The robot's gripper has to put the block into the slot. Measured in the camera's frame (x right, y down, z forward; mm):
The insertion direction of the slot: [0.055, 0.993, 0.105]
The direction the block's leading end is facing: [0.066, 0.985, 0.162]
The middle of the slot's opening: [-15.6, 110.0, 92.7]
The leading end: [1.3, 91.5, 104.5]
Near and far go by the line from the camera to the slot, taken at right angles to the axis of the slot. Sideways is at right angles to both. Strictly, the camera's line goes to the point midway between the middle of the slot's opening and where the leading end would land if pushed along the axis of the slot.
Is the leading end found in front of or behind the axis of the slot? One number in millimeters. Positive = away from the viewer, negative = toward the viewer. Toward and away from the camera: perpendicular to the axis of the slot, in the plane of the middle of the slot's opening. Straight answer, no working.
10.9

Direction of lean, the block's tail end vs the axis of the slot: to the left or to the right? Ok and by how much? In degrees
left, 1.1°

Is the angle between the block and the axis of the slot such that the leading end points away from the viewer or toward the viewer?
away

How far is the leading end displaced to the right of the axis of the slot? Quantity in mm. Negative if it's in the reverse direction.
19.7
